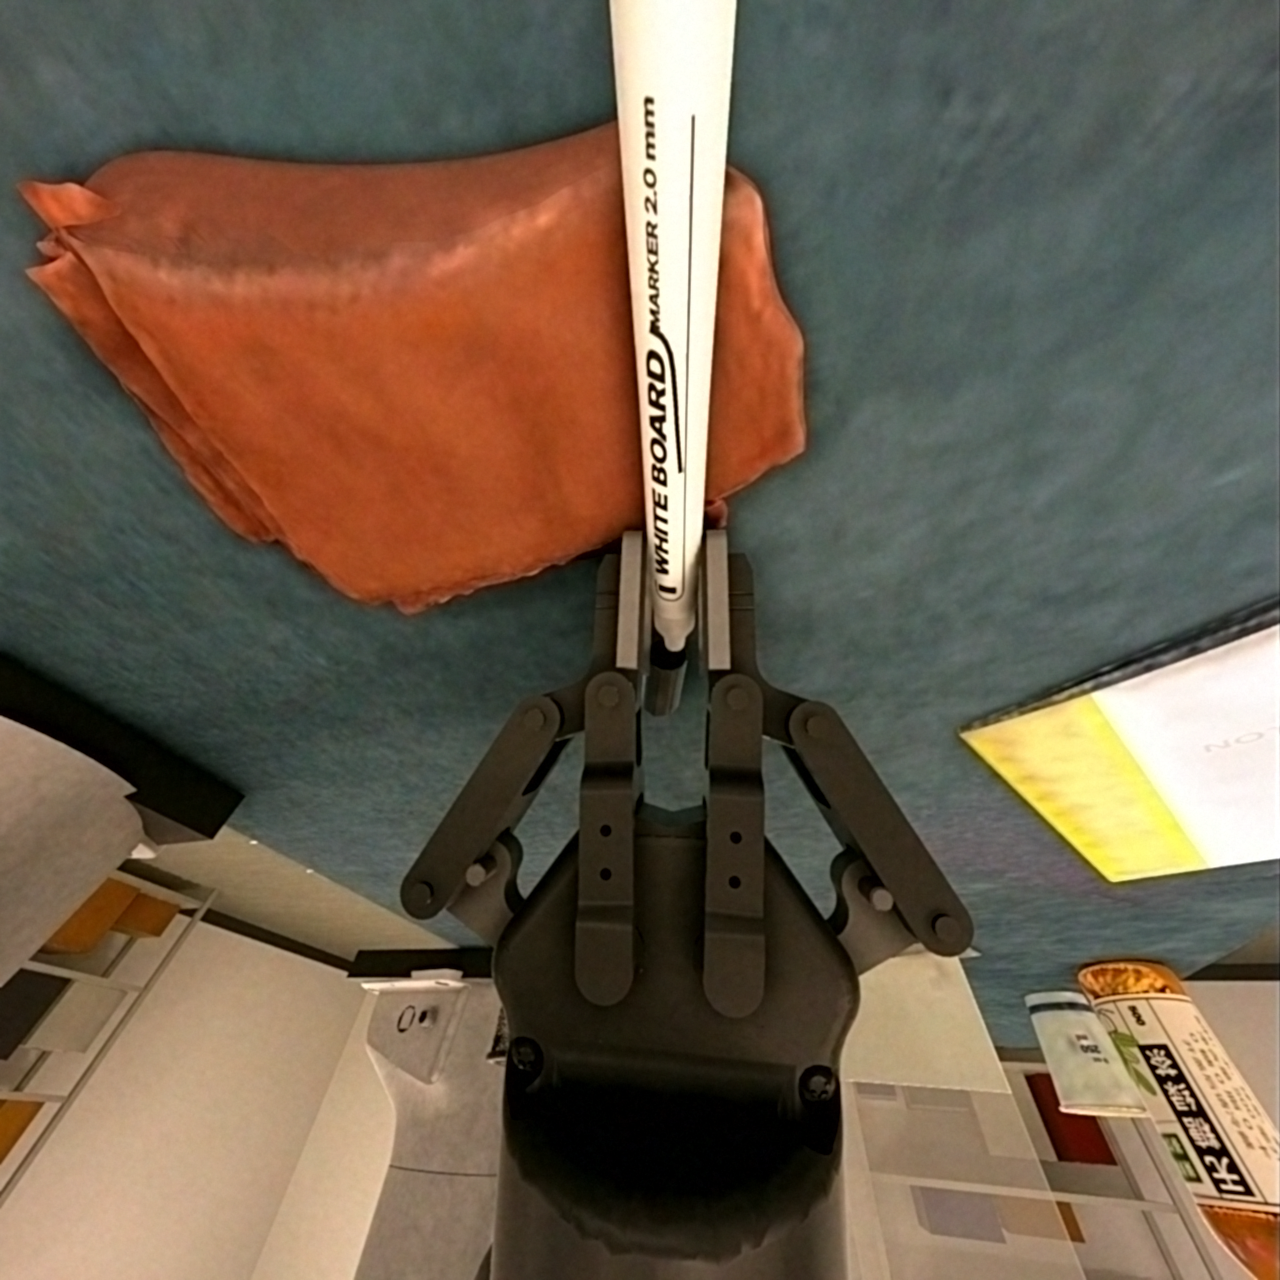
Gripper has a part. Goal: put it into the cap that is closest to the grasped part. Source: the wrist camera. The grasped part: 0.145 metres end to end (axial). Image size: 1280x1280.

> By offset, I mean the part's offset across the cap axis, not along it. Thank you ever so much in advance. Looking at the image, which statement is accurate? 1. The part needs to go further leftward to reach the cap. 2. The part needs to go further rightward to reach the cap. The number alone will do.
1

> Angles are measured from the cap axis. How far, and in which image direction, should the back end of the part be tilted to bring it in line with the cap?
6° to the right

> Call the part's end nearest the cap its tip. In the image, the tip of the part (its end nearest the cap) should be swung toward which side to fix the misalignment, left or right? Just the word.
left

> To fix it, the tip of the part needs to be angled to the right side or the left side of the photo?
It needs to be angled to the left side.

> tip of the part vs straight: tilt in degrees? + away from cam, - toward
+2°

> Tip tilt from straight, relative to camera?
2° away from the camera.

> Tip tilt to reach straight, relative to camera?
2° toward the camera.

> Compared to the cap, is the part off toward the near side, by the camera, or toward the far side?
Toward the near side, 2.4 mm.
